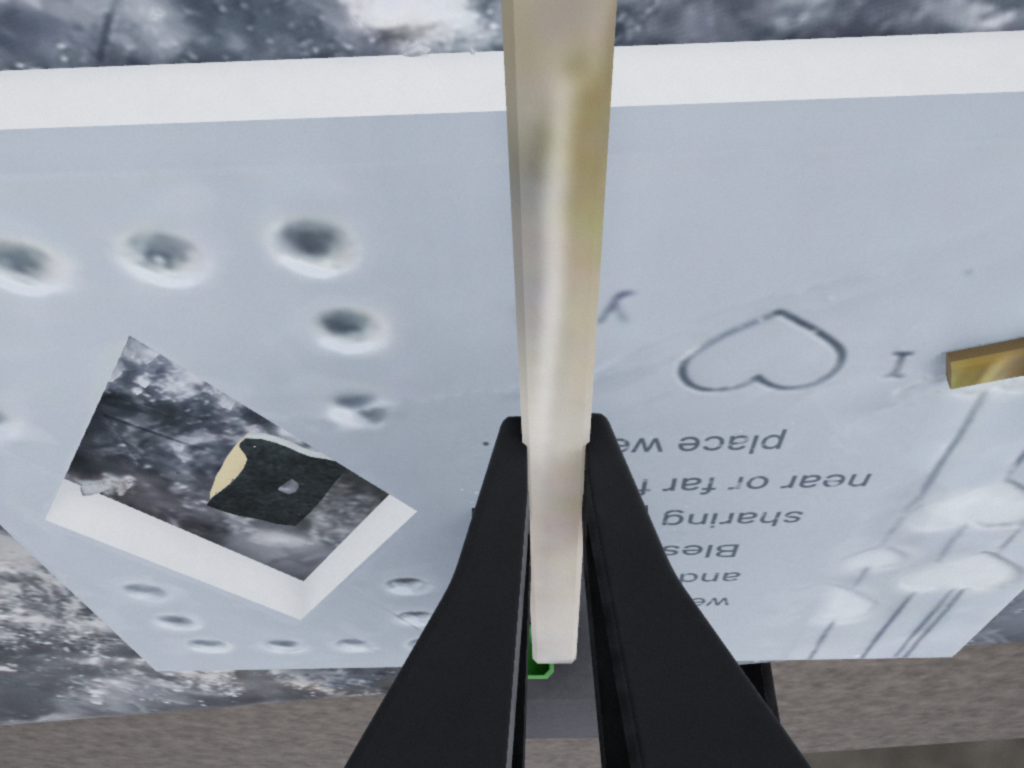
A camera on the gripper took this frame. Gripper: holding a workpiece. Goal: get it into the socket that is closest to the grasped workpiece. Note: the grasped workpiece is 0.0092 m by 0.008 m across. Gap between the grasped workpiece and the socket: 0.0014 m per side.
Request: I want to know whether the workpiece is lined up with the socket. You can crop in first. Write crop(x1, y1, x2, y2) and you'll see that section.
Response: crop(440, 550, 640, 750)
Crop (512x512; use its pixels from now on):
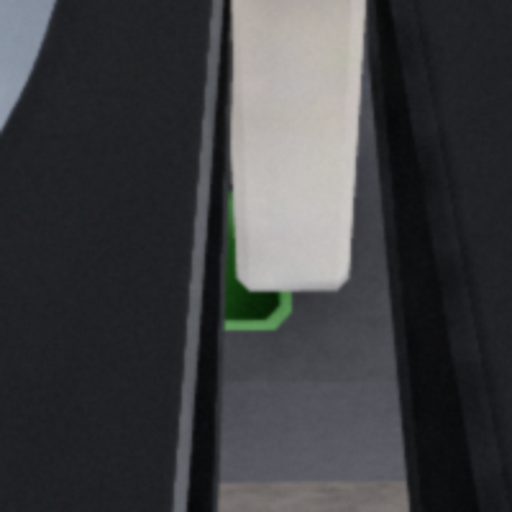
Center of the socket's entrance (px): (211, 259)
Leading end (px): (292, 243)
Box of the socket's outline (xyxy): [142, 199, 281, 321]
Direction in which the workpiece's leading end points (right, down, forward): [0.03, 0.58, 0.81]
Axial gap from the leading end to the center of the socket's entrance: 12 mm
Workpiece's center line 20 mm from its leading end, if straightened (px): (294, 153)
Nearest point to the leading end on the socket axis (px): (208, 210)
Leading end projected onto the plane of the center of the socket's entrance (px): (291, 291)
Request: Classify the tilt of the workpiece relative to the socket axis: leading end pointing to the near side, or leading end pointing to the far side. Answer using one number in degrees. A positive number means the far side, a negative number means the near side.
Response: -0.6
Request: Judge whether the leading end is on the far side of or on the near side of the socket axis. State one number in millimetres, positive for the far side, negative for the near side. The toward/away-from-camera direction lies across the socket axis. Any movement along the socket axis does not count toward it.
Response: -3
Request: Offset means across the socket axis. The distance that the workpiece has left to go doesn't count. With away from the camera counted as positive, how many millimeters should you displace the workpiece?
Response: 3 mm
